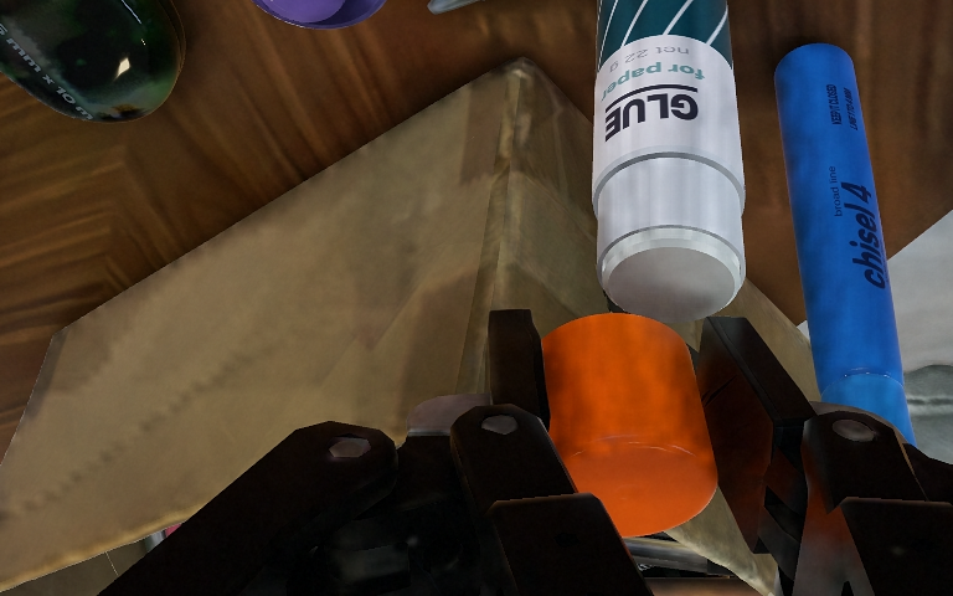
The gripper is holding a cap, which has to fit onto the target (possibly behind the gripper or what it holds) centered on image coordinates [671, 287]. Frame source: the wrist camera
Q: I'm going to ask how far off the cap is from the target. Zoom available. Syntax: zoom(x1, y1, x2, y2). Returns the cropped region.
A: zoom(380, 80, 820, 520)
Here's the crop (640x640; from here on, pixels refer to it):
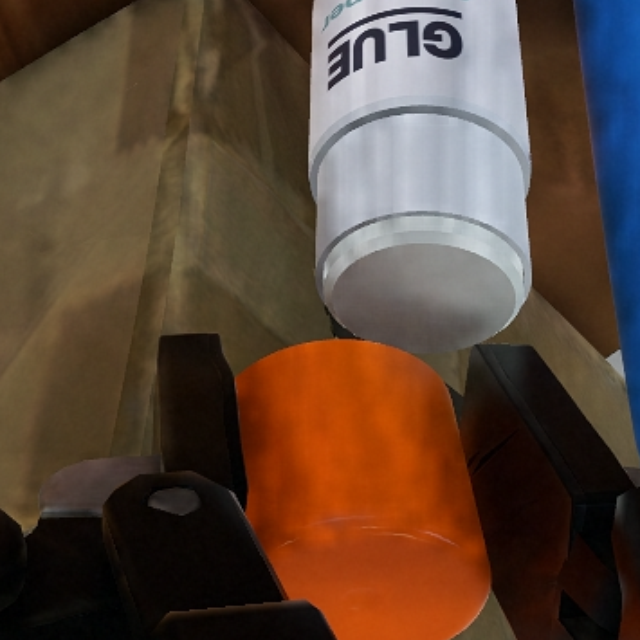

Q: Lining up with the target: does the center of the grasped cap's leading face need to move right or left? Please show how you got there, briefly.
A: Leading end at x=332, y=418, target at x=424, y=302
Gap along the axis ≈ 10.6 mm
Pushed straight on, it lands at x=334, y=345
Its miss has a component of 90.2 px left
Scale that way ≈ 8.58 px/mm
Offset = 90.2 / 8.58 = 10.5 mm
So: Right

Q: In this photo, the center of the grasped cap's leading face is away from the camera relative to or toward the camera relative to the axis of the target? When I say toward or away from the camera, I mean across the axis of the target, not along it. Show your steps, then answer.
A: Leading end at x=332, y=418, target at x=424, y=302
Gap along the axis ≈ 10.6 mm
Pushed straight on, it lands at x=334, y=345
Its miss has a component of 43.4 px away from the camera
Scale that way ≈ 5.12 px/mm
Offset = 43.4 / 5.12 = 8.5 mm
So: Away

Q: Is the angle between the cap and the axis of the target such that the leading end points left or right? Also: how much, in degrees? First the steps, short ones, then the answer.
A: Leading end at x=332, y=418
20 mm back along its center line: x=350, y=560
If it were straight, that would be at x=328, y=572
The difference has a component of 22.5 px right
At about 9.38 px/mm, that's 22.5 / 9.38 = 2.4 mm
Its rear end leans asin(2.4 / 20) = 7° that way, so its leading end points left
So: Left, 7°

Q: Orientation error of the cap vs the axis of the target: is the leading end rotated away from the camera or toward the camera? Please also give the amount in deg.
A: Away, 7°

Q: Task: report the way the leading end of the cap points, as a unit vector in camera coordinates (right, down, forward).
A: [-0.01, -0.71, 0.71]

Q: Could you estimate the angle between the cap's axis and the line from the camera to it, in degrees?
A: 50°

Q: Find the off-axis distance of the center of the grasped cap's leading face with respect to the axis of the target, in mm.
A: 13.5 mm
